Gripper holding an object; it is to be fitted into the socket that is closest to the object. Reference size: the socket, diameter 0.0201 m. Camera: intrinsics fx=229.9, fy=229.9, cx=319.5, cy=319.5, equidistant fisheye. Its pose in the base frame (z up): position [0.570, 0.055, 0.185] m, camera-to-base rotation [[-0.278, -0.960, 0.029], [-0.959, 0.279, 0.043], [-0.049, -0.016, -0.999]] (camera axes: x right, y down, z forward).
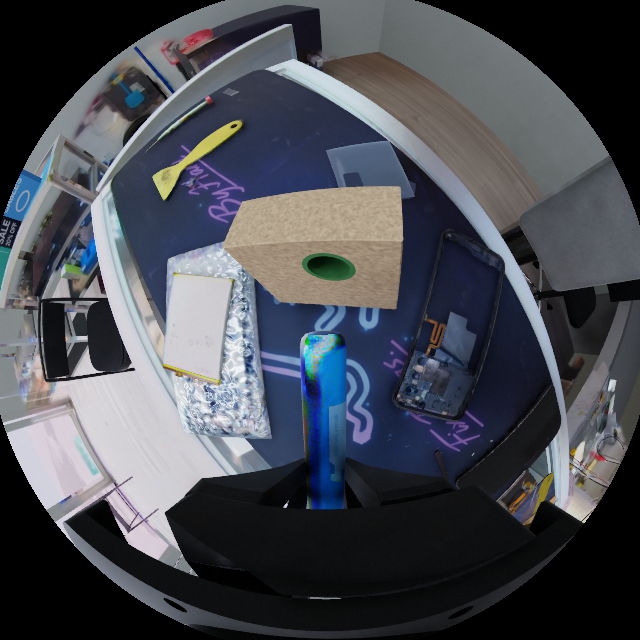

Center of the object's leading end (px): (322, 331)
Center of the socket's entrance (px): (328, 268)
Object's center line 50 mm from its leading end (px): (324, 438)
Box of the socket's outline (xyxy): [307, 256, 350, 278]
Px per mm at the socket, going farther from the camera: 1.1
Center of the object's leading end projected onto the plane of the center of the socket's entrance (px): (333, 268)
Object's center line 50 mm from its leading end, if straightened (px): (302, 450)

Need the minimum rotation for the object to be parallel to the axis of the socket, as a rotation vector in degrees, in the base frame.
[5, 17, -10]

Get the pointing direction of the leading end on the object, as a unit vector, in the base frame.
[0.96, -0.26, 0.04]

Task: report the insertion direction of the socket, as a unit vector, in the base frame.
[0.87, -0.41, -0.27]

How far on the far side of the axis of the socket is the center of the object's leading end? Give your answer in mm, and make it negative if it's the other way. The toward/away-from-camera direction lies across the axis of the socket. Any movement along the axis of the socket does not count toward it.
0

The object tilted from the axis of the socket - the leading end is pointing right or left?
Left

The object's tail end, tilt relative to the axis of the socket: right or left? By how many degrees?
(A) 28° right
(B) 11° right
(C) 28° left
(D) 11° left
B

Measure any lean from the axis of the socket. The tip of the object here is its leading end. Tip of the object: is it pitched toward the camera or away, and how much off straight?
Toward, 17°

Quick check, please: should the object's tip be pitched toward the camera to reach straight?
No

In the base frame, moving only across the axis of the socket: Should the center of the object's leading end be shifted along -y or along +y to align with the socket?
+y
